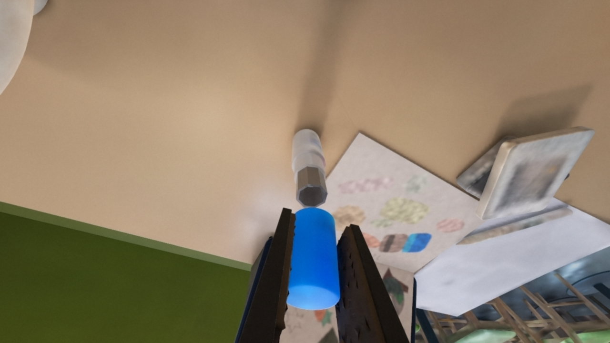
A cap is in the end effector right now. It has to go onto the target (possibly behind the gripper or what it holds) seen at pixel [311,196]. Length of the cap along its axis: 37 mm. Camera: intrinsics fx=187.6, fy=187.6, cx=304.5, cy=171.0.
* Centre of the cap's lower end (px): (312, 222)
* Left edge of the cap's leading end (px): (291, 222)
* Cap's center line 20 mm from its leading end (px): (311, 257)
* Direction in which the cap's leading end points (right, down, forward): [0.07, -0.57, 0.82]
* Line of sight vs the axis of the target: 40°
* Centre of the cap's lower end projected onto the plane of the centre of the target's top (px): (311, 205)
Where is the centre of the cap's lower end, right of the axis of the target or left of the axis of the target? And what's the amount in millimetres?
0.8 mm left
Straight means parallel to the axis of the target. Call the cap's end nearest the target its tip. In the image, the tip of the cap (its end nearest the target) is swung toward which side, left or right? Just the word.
right
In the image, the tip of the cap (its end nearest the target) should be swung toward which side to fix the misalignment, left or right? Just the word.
left
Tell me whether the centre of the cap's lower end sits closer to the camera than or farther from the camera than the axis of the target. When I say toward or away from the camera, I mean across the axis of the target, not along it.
Farther
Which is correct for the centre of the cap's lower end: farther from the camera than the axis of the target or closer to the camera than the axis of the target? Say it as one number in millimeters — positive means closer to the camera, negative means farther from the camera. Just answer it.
-7.3
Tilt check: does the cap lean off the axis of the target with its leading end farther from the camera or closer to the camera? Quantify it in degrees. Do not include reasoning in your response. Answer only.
2° closer
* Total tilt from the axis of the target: 7°
